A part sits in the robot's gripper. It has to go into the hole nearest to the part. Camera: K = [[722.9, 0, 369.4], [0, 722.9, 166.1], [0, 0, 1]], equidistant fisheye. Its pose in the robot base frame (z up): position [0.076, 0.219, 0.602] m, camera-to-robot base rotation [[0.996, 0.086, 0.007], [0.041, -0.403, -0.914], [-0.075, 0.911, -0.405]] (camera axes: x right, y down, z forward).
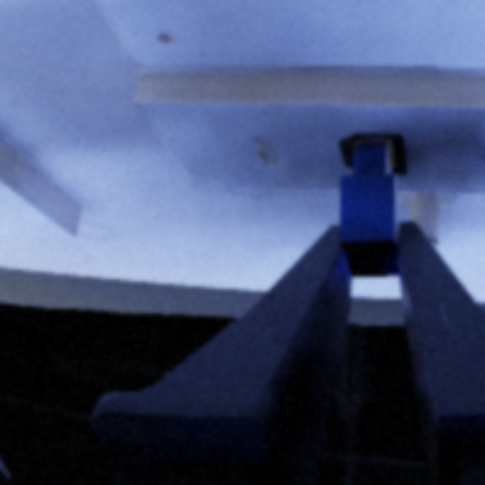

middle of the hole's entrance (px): [375, 154]
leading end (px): [372, 158]
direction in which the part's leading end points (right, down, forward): [0.00, -0.86, 0.51]
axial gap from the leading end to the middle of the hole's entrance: 2 mm
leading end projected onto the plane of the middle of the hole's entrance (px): [373, 151]
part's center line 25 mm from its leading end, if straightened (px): [364, 257]
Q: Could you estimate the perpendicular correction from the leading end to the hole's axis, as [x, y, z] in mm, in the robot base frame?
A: [0.5, -1.9, 0.0]
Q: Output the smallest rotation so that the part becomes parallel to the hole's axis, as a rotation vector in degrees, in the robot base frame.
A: [7, -4, 0]
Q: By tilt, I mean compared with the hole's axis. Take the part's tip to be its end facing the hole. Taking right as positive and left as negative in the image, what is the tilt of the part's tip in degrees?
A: -3.9°
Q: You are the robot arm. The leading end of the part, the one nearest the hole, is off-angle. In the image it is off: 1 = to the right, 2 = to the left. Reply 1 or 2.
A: 2
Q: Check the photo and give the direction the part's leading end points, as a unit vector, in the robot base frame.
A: [-0.07, -0.12, -0.99]
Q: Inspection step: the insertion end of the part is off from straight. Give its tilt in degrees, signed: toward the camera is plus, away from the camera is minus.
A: -6.6°
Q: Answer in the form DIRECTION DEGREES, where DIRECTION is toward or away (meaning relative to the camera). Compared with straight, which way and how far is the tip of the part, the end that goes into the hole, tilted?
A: away 6.6
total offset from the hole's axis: 2 mm
